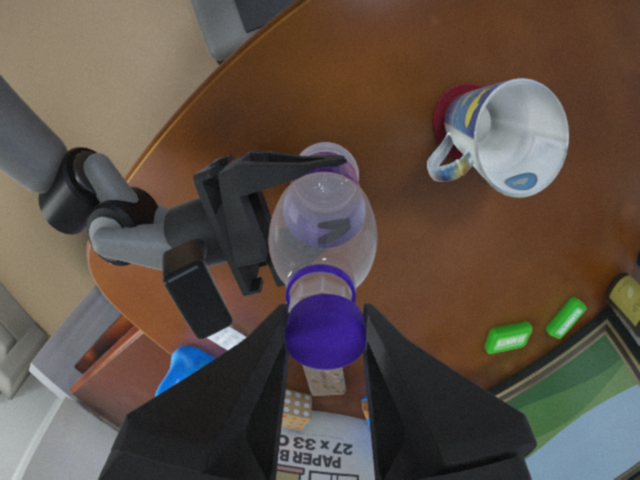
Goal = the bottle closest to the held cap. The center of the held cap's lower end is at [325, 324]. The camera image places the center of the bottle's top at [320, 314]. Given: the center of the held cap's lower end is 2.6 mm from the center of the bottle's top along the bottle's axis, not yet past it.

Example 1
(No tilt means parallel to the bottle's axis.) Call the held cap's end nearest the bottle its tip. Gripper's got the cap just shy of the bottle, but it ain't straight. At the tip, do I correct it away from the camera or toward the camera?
Toward
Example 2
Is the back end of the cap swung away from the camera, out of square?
No
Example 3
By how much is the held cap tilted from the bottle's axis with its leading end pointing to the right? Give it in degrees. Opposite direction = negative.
-1
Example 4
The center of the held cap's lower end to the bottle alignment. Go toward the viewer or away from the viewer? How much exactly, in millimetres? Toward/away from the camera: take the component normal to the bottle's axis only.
2.7 mm toward
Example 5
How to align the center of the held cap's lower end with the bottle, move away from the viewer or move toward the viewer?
toward
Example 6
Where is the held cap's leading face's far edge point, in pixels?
[324, 350]
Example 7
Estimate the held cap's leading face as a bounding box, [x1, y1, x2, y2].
[287, 293, 364, 350]
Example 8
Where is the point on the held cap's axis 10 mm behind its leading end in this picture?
[325, 342]
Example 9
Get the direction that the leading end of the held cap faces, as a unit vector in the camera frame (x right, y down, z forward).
[0.01, -0.43, 0.90]
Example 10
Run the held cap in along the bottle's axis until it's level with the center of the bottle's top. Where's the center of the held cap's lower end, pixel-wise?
[325, 319]
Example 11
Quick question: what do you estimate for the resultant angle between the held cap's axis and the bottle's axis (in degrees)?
3
